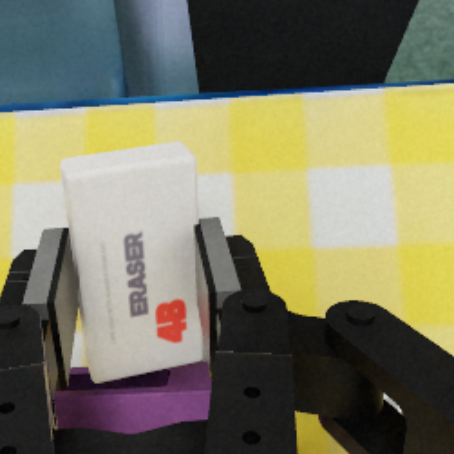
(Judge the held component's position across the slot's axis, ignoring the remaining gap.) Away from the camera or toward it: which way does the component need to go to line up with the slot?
away
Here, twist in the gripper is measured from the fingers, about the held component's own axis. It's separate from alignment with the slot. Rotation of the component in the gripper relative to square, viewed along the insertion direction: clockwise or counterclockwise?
Counterclockwise
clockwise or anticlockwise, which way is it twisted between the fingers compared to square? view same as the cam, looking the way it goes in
anticlockwise
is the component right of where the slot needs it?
yes
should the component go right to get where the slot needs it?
no
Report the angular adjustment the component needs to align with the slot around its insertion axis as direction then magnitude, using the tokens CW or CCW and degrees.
CW 19
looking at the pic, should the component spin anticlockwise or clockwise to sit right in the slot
clockwise
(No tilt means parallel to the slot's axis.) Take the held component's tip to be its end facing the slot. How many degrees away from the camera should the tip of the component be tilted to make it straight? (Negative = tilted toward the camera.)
-20°
